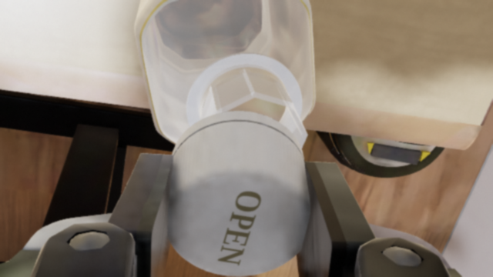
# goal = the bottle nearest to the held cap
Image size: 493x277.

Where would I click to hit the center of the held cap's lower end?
(237, 167)

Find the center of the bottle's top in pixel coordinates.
(256, 140)

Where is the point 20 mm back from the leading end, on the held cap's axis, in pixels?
(238, 226)

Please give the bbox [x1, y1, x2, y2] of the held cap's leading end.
[170, 110, 303, 216]

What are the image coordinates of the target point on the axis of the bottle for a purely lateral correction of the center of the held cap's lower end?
(261, 155)

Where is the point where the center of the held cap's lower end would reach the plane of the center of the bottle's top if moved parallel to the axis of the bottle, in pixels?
(233, 151)

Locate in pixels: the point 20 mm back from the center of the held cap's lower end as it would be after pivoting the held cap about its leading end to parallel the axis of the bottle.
(250, 217)

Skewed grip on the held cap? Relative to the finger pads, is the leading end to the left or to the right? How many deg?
0 degrees

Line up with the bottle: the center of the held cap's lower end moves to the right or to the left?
Right

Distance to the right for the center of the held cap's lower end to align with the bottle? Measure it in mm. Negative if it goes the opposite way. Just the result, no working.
6

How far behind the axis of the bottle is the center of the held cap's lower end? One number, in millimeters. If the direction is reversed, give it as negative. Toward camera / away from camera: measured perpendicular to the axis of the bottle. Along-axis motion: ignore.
1

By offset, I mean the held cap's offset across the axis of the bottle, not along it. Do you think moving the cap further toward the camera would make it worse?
No

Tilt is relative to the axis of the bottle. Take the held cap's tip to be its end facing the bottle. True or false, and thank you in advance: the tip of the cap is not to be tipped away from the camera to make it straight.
False

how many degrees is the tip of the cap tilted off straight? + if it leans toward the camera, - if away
+4°

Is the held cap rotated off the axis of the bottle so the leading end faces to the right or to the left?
Right
